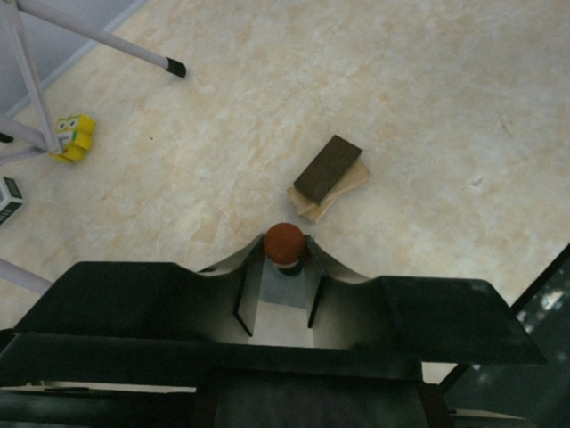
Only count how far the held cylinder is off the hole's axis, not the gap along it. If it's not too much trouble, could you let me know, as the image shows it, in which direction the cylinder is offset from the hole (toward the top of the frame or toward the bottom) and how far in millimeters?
Toward the top of the frame, 7.0 mm
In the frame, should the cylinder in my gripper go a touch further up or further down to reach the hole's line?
down
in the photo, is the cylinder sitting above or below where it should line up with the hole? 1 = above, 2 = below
1
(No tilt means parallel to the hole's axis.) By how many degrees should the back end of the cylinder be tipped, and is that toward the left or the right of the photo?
9°, toward the left.
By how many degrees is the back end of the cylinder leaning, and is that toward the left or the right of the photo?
9°, toward the right.
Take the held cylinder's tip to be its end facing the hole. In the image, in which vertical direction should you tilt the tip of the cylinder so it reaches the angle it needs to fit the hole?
Up
